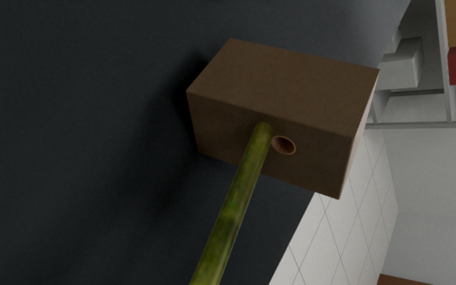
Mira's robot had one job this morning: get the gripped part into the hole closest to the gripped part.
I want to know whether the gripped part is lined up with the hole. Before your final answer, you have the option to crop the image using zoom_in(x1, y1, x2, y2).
zoom_in(200, 80, 340, 220)
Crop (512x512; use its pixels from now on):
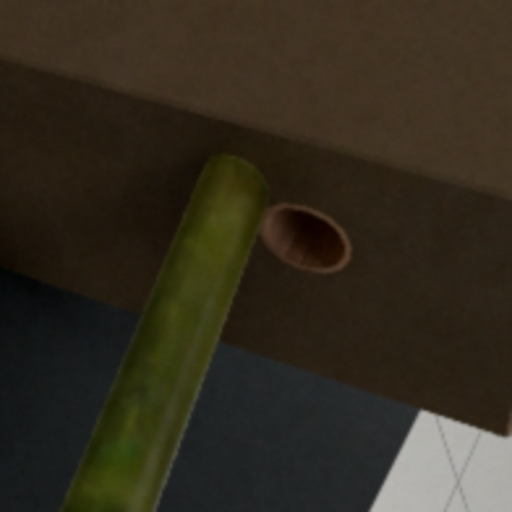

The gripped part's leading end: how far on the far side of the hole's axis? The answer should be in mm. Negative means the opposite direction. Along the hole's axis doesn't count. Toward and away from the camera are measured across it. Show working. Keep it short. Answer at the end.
Leading end at (239, 178), hole at (304, 239)
Gap along the axis ≈ 0.5 mm
Pushed straight in, it lands at (241, 174)
Its miss has a component of 26.1 px toward the camera
Scale that way ≈ 6.31 px/mm
Offset = 26.1 / 6.31 = 4.1 mm
Answer: -4.1

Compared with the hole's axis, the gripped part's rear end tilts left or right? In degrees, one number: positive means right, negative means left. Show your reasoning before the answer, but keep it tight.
Leading end at (239, 178)
30 mm back along its center line: (136, 409)
If it were straight, that would be at (105, 404)
The difference has a component of 29.4 px right
At about 11.52 px/mm, that's 29.4 / 11.52 = 2.6 mm
Its rear end leans asin(2.6 / 30) = 5° that way, so its leading end points left
Answer: 5

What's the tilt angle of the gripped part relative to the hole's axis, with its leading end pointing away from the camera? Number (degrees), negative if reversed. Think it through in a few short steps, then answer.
If it were straight, the gripped part would be seen about 50° from end-on
It's seen about 47° from end-on
Its rear end leans 50 - 47 = 3° toward the camera, so its leading end points away from the camera
Answer: 3

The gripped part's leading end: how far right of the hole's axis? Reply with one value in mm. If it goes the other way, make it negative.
-8.7

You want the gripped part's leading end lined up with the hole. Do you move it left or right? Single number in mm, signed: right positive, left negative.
8.7
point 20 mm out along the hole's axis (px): (227, 385)
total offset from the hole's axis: 9.6 mm
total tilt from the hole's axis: 6°
